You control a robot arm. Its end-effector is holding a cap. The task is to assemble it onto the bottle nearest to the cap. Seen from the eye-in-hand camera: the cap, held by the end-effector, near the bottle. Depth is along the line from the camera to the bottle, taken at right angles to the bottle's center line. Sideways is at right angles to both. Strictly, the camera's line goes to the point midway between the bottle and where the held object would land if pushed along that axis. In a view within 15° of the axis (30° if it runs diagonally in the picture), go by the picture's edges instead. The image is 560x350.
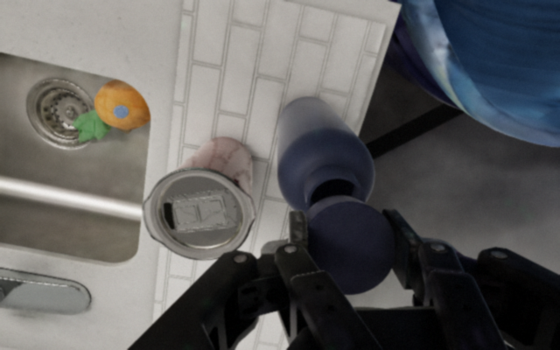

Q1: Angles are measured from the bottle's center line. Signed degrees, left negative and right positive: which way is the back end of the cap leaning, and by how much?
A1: +6°
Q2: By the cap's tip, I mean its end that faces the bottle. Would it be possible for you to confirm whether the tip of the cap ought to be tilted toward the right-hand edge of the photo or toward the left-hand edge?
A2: It ought to be tilted toward the right-hand edge.
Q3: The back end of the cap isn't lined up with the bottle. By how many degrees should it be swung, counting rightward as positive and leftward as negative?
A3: -6°
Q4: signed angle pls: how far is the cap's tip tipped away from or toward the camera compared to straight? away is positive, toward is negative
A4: +17°
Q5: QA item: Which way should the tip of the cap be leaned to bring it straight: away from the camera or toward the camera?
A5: The tip should be leaned 17° toward the camera.
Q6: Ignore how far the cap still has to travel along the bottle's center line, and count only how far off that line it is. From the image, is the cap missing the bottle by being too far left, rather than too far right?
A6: Yes
